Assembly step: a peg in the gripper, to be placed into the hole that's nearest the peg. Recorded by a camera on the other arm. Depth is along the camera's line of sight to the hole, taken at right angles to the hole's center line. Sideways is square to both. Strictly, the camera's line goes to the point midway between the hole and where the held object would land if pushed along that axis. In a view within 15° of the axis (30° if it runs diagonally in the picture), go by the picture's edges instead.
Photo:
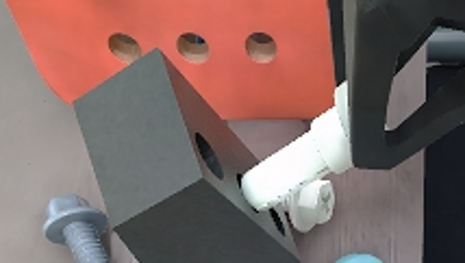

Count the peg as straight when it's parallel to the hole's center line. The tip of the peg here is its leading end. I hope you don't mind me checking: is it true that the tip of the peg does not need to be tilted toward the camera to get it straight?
No
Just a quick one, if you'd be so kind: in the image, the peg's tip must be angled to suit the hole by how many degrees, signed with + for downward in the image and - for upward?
-3°
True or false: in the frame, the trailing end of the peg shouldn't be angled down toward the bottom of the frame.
False
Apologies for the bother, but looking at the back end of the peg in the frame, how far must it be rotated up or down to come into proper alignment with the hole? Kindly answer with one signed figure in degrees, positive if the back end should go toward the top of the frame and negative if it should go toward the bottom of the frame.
-3°
